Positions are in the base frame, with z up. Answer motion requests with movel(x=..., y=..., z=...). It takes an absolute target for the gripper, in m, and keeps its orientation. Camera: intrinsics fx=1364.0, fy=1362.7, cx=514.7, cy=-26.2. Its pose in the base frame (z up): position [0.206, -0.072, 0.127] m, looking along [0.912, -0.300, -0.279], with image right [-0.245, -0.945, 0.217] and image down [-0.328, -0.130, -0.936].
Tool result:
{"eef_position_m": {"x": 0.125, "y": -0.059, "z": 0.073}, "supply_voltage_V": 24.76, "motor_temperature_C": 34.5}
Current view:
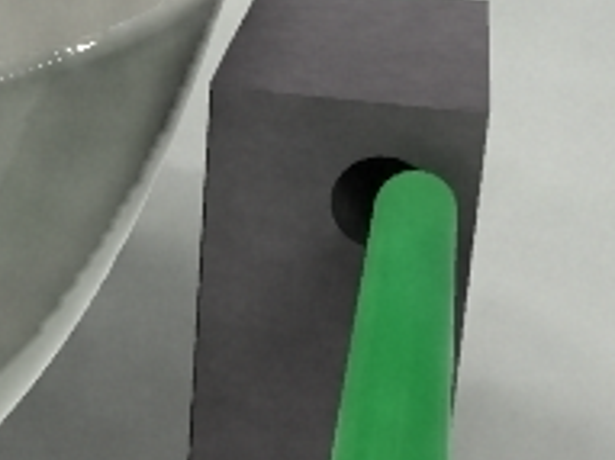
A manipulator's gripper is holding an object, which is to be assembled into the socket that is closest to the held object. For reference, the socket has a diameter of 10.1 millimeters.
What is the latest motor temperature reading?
34.5 C
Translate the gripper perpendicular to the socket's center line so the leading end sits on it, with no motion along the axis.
movel(x=0.126, y=-0.056, z=0.073)
